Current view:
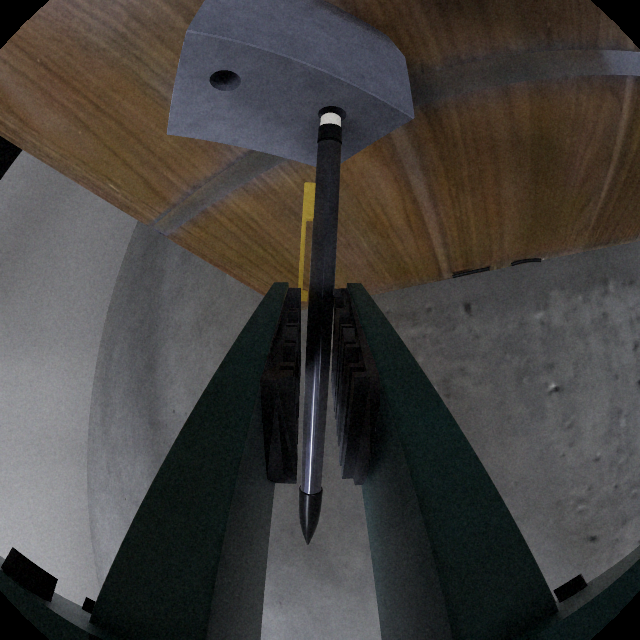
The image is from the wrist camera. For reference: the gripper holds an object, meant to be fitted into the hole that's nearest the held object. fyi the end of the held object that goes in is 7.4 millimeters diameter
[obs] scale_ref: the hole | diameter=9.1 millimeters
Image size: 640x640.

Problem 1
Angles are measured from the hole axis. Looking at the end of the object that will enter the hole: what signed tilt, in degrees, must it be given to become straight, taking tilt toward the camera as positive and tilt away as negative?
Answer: -6°
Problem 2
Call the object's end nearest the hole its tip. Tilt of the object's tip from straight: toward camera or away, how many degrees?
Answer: Toward, 6°
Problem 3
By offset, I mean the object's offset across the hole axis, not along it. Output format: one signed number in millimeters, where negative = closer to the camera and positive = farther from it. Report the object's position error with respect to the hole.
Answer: -1.6
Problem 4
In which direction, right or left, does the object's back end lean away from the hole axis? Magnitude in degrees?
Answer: left, 1°
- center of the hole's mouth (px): [332, 114]
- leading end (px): [331, 116]
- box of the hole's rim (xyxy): [317, 105, 346, 122]
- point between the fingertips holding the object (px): [316, 325]
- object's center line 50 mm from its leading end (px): [322, 272]
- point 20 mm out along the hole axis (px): [330, 165]
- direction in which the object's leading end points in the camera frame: [0.05, -0.99, -0.11]
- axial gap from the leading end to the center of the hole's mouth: 2.2 mm
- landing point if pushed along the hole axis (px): [331, 111]
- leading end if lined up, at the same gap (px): [331, 119]
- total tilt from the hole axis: 6°
